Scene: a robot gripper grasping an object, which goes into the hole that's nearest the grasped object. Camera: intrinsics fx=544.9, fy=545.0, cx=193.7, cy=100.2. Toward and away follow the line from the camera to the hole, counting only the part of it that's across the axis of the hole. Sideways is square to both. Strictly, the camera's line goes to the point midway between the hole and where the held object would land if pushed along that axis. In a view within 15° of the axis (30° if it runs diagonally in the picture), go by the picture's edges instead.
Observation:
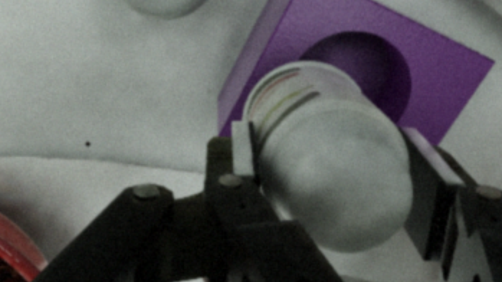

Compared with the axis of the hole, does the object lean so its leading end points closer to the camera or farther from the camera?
Farther
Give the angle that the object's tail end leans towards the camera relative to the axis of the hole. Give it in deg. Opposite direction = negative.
5.8
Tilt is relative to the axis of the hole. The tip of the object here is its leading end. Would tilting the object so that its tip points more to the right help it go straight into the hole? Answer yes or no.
yes
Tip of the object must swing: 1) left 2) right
2
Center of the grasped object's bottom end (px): [304, 121]
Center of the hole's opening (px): [348, 91]
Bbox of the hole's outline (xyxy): [287, 31, 411, 147]
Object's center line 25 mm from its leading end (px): [316, 142]
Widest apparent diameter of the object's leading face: 126 px
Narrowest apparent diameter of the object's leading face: 119 px
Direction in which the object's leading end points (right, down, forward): [0.04, -0.22, 0.97]
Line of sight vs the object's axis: 17.5°
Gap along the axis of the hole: 11.8 mm
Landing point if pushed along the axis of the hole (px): [299, 109]
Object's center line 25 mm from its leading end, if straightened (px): [316, 151]
